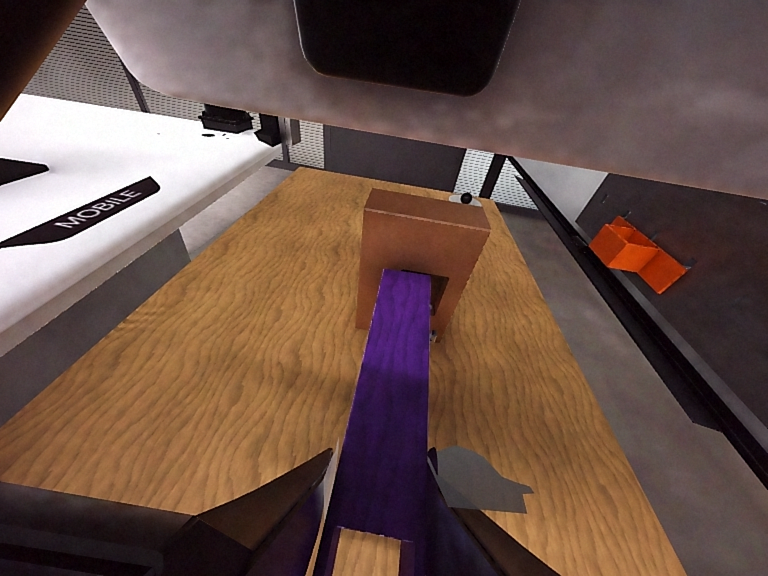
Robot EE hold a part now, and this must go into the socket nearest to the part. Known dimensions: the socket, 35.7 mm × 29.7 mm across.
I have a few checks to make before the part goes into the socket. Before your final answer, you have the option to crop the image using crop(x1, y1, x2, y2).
crop(250, 190, 630, 570)
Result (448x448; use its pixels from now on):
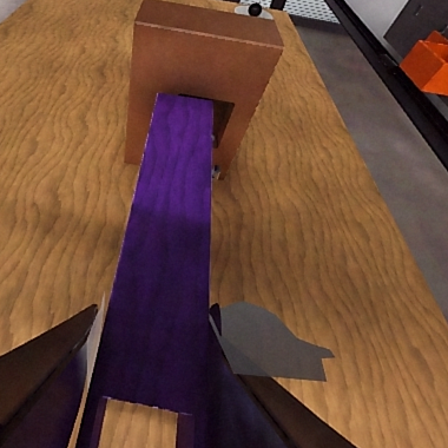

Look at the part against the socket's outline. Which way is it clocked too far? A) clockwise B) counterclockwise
B

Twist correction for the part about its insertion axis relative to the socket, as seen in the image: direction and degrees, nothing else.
clockwise 3°

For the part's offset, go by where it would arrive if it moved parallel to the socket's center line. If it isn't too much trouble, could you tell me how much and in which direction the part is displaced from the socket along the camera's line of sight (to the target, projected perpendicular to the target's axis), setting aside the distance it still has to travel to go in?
5 mm toward the camera

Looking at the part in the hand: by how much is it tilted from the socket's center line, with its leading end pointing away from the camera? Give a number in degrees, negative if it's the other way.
-2

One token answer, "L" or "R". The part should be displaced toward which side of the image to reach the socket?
R

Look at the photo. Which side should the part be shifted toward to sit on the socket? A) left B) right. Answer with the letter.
B

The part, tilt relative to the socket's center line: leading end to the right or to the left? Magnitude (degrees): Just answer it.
1° right

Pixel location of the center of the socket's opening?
(199, 122)

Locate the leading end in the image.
(181, 119)

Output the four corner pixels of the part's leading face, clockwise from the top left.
(157, 91), (213, 99), (201, 144), (153, 137)

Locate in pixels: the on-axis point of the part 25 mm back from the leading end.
(176, 156)

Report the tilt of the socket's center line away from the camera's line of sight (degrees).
43

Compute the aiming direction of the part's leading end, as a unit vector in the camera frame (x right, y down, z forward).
[0.14, -0.68, 0.72]

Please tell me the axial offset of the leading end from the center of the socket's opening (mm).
5

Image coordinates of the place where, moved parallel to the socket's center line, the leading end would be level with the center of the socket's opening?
(181, 114)
